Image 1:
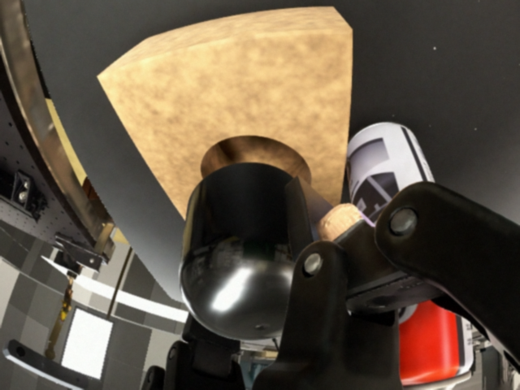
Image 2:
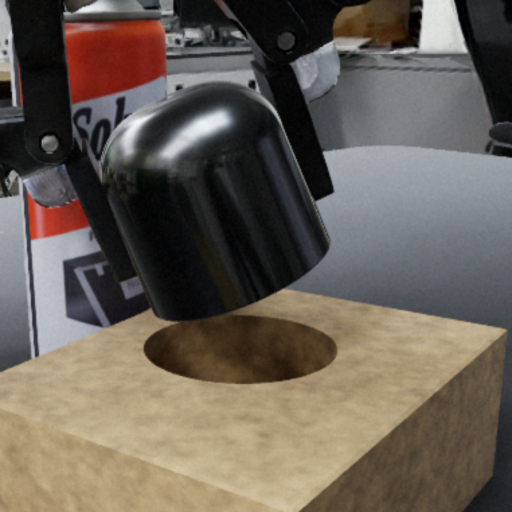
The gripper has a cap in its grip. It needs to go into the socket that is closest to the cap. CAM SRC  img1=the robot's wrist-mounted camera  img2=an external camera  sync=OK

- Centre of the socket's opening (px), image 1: (255, 179)
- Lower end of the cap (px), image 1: (247, 216)
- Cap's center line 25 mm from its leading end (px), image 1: (253, 259)
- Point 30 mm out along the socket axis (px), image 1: (245, 232)
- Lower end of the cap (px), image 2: (239, 273)
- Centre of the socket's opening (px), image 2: (239, 346)
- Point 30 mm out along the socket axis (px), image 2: (239, 244)
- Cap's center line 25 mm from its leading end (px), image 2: (205, 193)
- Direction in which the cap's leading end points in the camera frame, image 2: [0.41, 0.87, 0.29]
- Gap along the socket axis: 22 mm
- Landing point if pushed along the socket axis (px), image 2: (239, 346)
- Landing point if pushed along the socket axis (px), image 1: (254, 179)
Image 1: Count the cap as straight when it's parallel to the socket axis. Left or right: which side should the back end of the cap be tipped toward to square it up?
Left
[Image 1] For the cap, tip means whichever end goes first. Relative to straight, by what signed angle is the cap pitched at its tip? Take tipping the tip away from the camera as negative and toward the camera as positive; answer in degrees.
-19°
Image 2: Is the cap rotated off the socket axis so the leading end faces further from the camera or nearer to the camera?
Further
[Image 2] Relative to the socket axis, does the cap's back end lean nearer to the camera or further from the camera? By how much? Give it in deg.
4 degrees nearer
